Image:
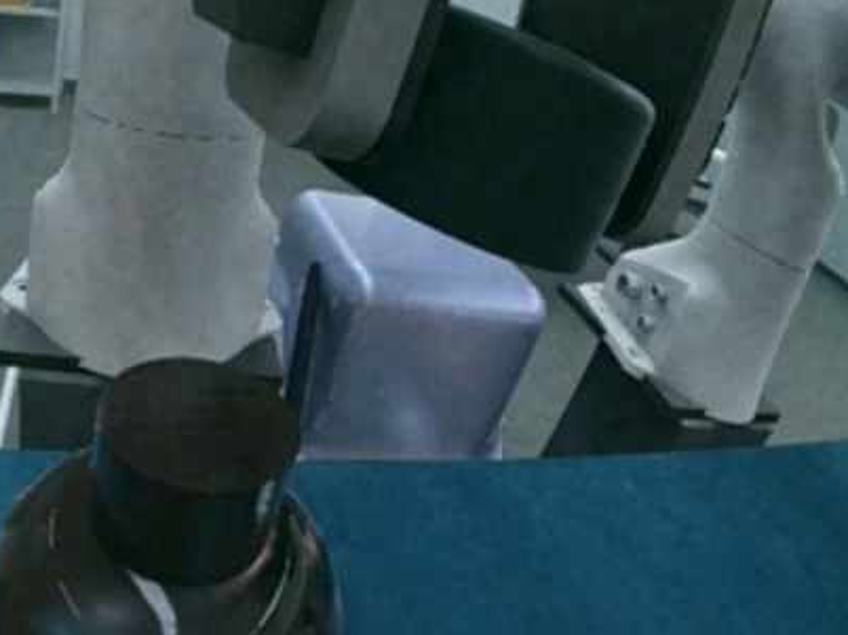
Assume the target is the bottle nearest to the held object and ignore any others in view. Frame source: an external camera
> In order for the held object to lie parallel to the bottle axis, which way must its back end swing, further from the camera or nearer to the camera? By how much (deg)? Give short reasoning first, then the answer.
If it were straight, the held object would be seen about 75° from end-on
It's seen about 79° from end-on
Its back end leans 79 - 75 = 4° further from the camera, so its bottom points nearer to the camera
=> 4 degrees nearer

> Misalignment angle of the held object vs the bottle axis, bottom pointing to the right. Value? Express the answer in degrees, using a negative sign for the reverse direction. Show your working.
Bottom at (448, 196)
10 mm back along its center line: (489, 95)
If it were straight, that would be at (479, 92)
The difference has a component of 11.9 px to the right
At about 11.22 px/mm, that's 11.9 / 11.22 = 1.1 mm
Its back end leans asin(1.1 / 10) = 6° that way, so its bottom points to the left
=> -6
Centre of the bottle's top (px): (201, 416)
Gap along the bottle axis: 32.7 mm
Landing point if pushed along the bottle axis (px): (352, 465)
